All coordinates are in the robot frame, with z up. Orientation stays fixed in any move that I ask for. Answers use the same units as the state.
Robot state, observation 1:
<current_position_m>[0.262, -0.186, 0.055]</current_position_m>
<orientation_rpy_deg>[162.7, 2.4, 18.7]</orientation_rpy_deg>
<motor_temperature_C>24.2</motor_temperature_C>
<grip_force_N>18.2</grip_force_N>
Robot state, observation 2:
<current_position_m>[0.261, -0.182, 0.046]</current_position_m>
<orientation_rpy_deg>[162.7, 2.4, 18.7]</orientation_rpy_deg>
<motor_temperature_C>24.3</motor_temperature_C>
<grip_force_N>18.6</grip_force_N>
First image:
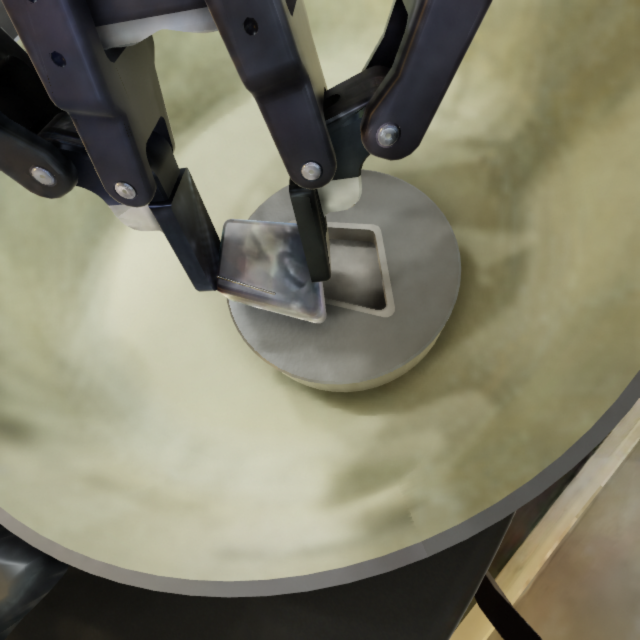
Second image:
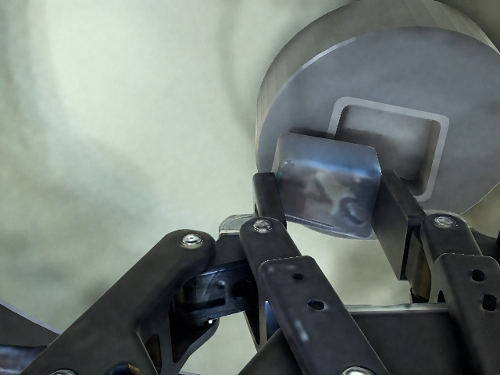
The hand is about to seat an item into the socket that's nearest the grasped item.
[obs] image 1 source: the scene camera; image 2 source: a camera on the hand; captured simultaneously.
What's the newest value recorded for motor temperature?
24.3 C
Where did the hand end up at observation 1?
[0.262, -0.186, 0.055]
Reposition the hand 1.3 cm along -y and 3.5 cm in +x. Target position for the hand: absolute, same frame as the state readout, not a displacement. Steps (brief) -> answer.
Now at [0.261, -0.182, 0.046]
Move by [0.035, -0.013, 0.000]
x: 0.261 + 0.035 = 0.296
y: -0.182 - 0.013 = -0.195
z: 0.046 + 0.000 = 0.046
Final answer: [0.296, -0.195, 0.046]
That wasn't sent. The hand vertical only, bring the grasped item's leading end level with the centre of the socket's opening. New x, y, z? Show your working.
Now at [0.261, -0.182, 0.046]
Move by [0.000, 0.000, -0.005]
x: 0.261 + 0.000 = 0.261
y: -0.182 + 0.000 = -0.182
z: 0.046 - 0.005 = 0.041
Final answer: [0.261, -0.182, 0.041]
